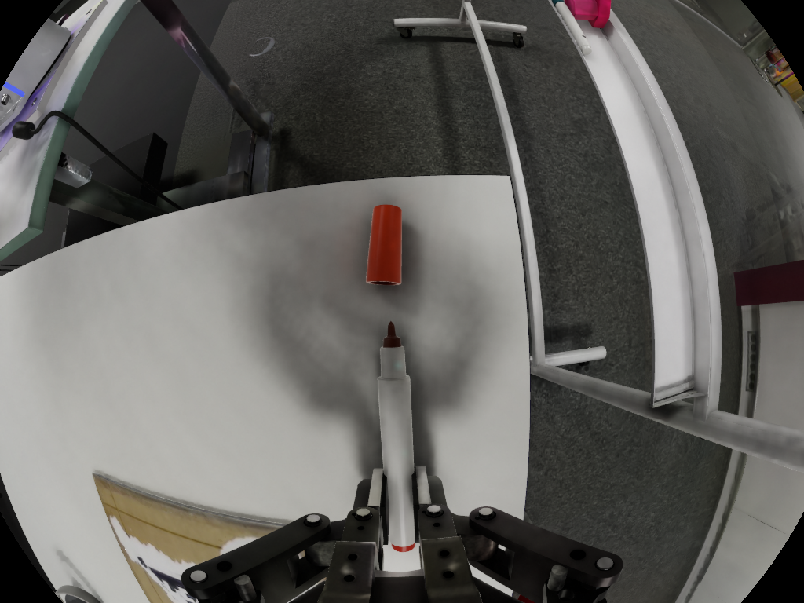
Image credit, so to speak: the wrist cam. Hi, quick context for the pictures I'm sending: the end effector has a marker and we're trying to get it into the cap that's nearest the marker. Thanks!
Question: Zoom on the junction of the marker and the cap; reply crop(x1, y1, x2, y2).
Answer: crop(330, 240, 470, 380)
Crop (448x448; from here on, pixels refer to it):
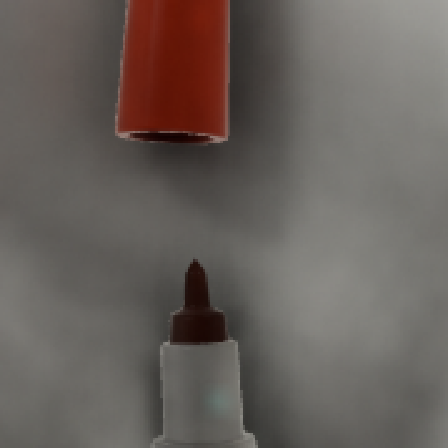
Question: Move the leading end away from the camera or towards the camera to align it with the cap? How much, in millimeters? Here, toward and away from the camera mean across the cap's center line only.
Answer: Can't tell exactly from this view: probably between 9.0 mm towards and 5.0 mm away. I'd look again from closer, or from another side.
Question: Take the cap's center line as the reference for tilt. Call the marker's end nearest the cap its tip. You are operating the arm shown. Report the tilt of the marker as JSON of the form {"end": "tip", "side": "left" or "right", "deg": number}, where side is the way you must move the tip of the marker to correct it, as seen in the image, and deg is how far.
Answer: {"end": "tip", "side": "right", "deg": 5}
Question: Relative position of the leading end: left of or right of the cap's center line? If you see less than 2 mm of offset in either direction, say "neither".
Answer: right
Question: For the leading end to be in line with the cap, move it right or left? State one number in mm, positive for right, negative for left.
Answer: -4.2
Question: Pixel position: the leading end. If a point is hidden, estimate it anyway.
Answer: (194, 257)
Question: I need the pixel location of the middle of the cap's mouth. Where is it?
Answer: (171, 138)
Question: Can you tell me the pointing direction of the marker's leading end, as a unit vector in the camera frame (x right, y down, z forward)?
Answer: [-0.05, -1.00, 0.06]
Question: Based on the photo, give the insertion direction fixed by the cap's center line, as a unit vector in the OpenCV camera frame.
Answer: [0.04, -1.00, 0.06]
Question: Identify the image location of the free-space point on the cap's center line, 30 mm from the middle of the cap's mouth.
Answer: (162, 346)
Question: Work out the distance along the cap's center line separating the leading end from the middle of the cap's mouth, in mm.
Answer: 17.0 mm
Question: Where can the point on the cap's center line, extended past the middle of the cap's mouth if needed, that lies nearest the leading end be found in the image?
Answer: (165, 256)
